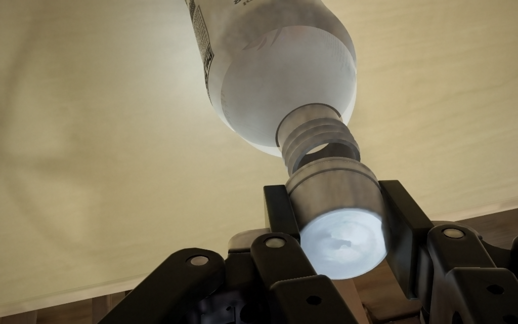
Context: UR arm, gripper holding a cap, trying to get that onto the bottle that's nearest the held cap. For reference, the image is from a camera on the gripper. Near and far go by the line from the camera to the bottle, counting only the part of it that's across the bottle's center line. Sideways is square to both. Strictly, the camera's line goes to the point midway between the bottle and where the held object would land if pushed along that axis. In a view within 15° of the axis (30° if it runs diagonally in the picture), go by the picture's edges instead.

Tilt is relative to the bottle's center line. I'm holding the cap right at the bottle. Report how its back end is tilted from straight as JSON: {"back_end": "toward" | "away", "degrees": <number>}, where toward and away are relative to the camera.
{"back_end": "toward", "degrees": 9.0}
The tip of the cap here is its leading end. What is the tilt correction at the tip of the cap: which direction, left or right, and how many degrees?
Left, 5.8°
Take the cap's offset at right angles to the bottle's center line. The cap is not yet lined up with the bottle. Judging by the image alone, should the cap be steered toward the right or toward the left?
Toward the right
